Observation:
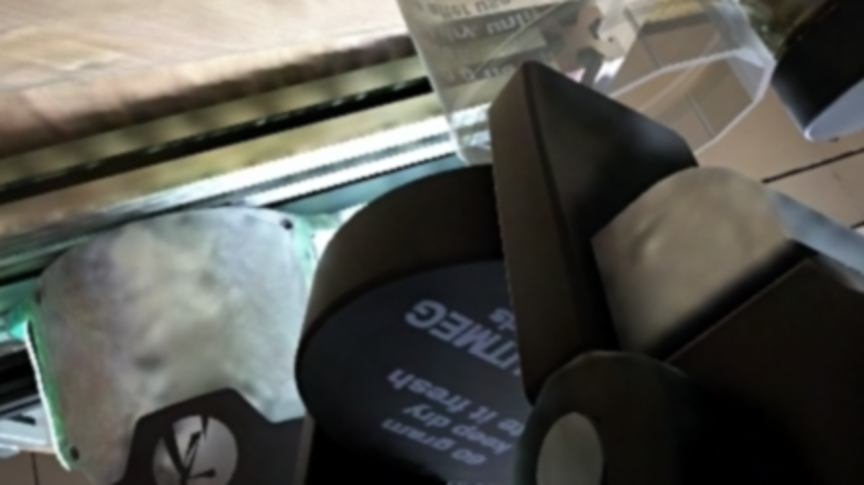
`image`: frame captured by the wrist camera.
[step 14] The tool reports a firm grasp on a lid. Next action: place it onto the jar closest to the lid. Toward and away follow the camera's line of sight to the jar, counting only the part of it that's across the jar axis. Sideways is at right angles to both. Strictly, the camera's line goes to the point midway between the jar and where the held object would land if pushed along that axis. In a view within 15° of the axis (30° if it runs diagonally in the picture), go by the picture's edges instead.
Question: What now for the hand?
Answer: Tilt the lid's rear end 11° right and 32° away from the camera, pivoting on its leading end. Shift the lid 25.0 mm right and 10.5 mm away from the camera. Then guide it straight on.

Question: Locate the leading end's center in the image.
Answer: [503, 309]

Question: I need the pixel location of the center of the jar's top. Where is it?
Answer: [626, 150]

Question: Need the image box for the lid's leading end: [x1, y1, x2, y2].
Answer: [313, 161, 702, 405]

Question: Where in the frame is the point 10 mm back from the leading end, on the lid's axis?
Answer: [507, 374]

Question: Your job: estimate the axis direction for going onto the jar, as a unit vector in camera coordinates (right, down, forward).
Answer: [-0.35, -0.87, 0.34]

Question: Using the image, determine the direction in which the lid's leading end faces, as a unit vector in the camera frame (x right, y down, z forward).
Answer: [0.04, -0.69, 0.72]

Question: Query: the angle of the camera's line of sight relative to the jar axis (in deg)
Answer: 72°

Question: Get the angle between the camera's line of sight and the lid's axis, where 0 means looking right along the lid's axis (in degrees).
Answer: 52°

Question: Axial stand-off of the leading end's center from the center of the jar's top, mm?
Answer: 16.1 mm

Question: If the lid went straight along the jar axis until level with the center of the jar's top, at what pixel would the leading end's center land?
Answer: [459, 205]

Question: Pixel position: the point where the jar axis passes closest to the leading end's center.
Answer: [678, 245]
